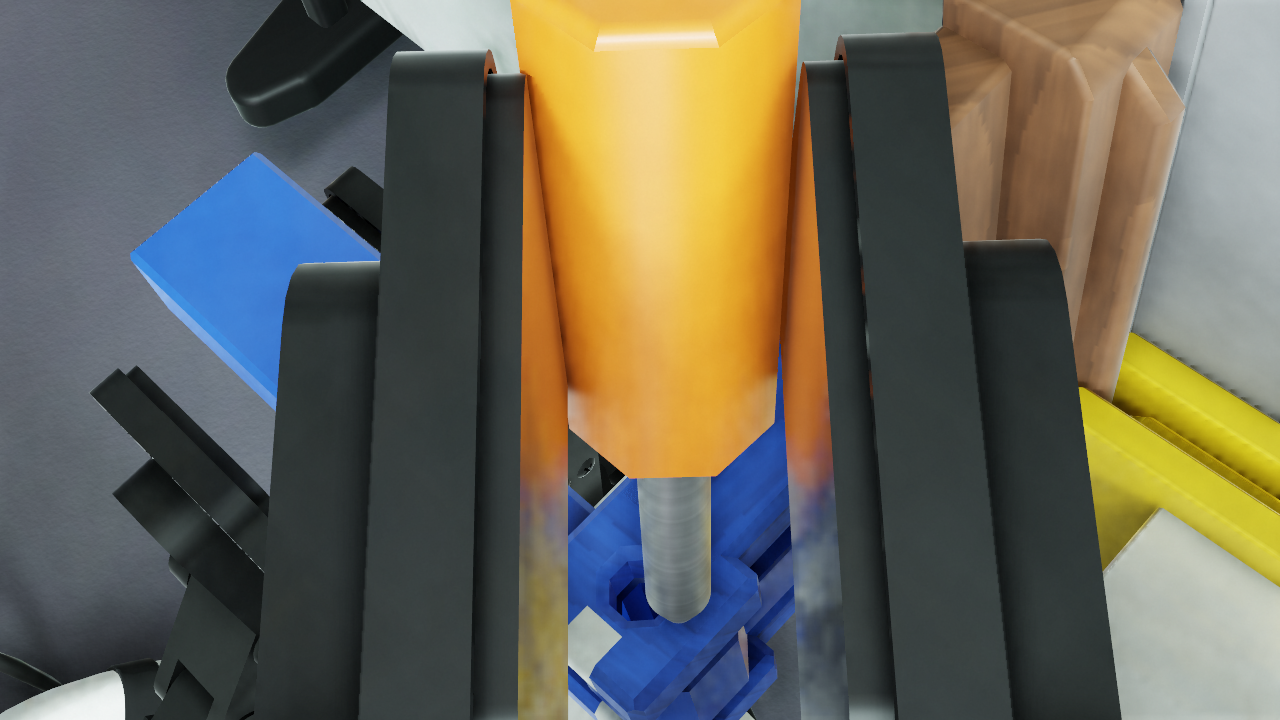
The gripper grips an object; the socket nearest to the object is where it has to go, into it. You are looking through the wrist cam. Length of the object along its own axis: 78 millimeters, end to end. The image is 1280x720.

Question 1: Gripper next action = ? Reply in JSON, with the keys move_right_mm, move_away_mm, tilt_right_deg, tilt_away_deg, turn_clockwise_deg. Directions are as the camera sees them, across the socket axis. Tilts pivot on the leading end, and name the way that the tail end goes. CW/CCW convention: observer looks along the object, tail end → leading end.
{"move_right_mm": -2.9, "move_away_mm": 7.2, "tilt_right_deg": -7, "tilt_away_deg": -3, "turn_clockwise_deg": 0}
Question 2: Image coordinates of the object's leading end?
[678, 610]
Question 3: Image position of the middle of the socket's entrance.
[638, 585]
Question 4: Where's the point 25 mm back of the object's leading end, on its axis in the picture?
[673, 470]
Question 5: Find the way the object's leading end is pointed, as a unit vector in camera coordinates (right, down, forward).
[0.04, 0.58, 0.81]
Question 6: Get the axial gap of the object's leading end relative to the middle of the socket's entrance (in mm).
8.2
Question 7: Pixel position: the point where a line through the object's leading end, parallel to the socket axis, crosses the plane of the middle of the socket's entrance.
[688, 640]
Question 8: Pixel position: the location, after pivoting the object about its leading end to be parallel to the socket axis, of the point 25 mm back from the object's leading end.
[641, 497]
